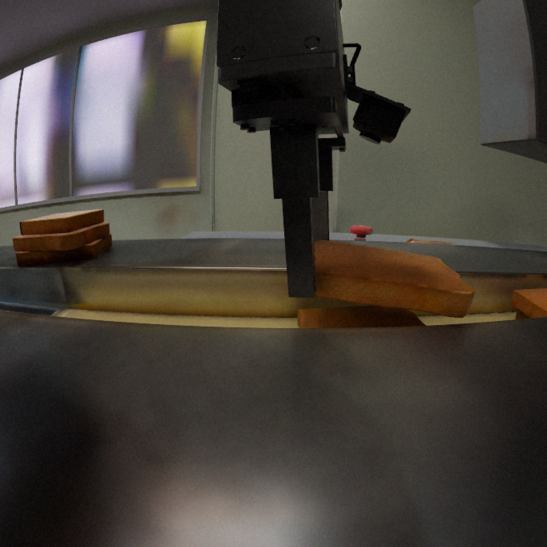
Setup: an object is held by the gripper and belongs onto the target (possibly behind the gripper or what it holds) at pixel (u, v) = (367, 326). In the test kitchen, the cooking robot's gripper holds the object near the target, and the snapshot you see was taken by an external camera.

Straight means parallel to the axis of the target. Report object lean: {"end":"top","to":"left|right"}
{"end":"top","to":"right"}
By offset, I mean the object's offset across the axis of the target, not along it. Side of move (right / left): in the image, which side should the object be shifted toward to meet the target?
Left
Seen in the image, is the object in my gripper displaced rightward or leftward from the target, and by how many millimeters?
Rightward, 5 mm
